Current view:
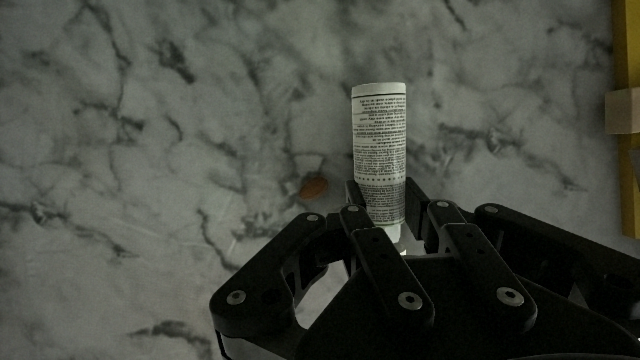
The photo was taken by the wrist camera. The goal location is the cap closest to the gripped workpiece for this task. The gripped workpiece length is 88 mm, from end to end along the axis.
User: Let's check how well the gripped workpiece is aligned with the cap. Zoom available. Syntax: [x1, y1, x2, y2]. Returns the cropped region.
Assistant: [250, 100, 460, 310]
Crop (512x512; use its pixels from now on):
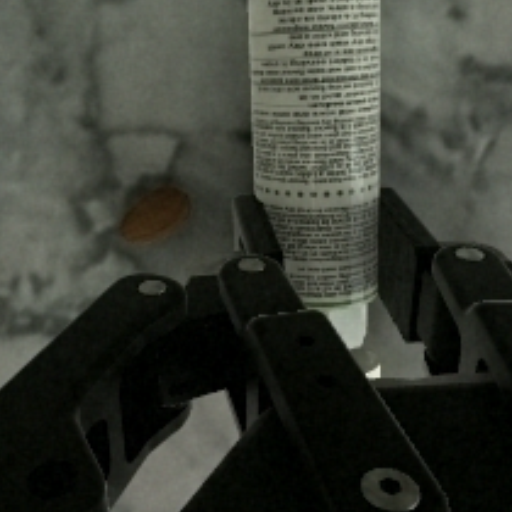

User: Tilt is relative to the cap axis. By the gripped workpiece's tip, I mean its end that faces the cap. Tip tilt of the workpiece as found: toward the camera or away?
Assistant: As found, the tip is tilted 7.5° away from the camera.

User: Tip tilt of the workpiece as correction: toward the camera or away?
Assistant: As correction, the tip should be tilted 7.5° toward the camera.

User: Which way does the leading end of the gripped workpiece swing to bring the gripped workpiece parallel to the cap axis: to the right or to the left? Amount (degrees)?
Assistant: Left, 0.2°

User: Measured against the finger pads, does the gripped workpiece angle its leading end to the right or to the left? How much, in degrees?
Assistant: Right, 0.7°

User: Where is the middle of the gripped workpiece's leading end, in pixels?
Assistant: (318, 333)

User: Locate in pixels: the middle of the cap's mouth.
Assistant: (320, 357)

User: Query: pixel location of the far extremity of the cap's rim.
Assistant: (320, 342)

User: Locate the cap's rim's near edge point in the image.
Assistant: (320, 375)

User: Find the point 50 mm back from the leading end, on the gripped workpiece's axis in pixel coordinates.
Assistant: (315, 134)

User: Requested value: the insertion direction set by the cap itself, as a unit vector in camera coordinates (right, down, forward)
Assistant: [0.03, 1.00, 0.09]

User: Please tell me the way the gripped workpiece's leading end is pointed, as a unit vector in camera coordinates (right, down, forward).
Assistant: [0.06, 0.97, 0.22]

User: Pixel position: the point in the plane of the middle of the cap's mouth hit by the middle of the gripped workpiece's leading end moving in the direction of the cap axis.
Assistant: (318, 358)

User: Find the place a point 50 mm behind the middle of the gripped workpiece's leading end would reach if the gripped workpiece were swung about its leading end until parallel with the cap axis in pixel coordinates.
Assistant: (316, 132)
